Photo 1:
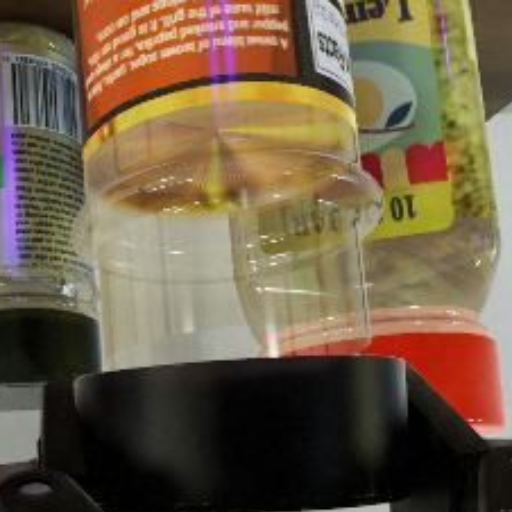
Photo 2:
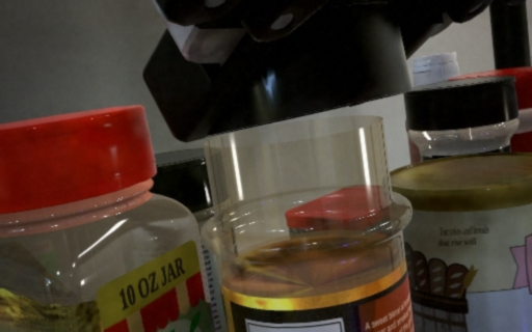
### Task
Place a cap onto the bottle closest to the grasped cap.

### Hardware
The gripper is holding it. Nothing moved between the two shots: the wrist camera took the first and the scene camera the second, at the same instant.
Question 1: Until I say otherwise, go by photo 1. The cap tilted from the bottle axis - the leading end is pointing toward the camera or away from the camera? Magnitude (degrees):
7 degrees toward
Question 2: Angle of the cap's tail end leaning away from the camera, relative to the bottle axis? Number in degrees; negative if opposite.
7
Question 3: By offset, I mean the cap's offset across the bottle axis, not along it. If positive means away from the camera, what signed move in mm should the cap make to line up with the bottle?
+3 mm
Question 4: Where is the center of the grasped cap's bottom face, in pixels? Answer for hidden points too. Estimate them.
(234, 372)
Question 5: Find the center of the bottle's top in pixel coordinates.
(225, 245)
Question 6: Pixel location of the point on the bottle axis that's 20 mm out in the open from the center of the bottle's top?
(235, 353)
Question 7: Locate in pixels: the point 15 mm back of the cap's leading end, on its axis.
(239, 459)
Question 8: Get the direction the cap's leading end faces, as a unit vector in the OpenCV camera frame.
[-0.05, -1.00, 0.04]
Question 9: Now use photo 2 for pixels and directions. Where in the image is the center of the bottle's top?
(303, 207)
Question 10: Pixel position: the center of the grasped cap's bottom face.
(302, 115)
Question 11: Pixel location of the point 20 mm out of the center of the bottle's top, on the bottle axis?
(292, 132)
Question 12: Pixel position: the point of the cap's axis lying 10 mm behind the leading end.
(294, 76)
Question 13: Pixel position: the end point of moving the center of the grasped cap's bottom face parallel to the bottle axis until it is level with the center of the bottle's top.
(315, 207)
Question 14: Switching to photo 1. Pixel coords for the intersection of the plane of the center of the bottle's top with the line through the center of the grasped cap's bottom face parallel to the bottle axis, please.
(222, 239)
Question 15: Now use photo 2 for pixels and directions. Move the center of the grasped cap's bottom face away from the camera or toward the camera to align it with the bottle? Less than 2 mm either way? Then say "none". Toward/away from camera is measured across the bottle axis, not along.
none
